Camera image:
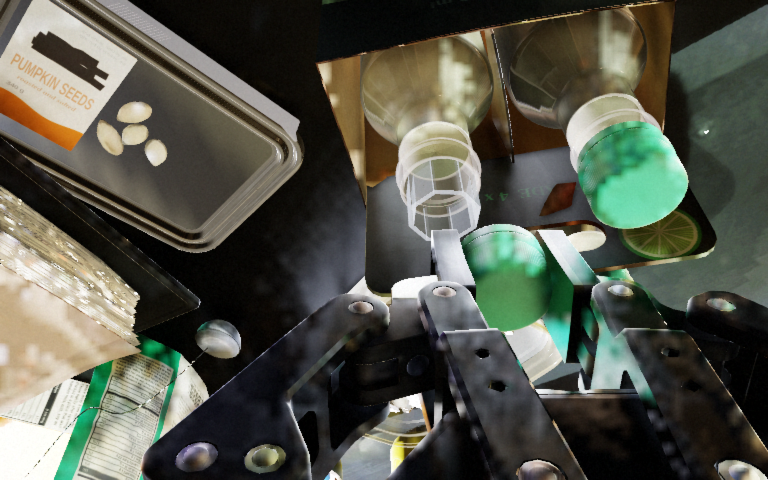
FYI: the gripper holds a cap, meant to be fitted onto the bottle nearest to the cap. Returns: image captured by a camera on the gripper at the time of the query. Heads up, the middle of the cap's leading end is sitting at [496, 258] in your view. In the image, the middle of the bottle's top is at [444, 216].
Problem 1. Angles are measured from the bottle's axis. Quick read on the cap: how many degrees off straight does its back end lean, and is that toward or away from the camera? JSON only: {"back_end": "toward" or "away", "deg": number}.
{"back_end": "toward", "deg": 8}

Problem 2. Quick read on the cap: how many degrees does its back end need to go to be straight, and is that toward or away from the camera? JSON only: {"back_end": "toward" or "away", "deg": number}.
{"back_end": "away", "deg": 8}

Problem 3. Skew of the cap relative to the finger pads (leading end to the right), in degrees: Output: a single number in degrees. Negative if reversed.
0

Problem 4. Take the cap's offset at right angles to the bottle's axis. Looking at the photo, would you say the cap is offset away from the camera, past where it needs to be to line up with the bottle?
Yes

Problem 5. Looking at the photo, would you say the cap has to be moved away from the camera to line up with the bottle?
No
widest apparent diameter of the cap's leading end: 89 px
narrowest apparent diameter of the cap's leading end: 66 px
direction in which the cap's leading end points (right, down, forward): [0.00, -0.61, 0.79]
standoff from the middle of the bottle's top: 6.1 mm
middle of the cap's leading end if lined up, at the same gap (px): [446, 232]
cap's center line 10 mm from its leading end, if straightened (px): [502, 285]
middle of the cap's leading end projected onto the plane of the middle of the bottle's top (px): [493, 243]
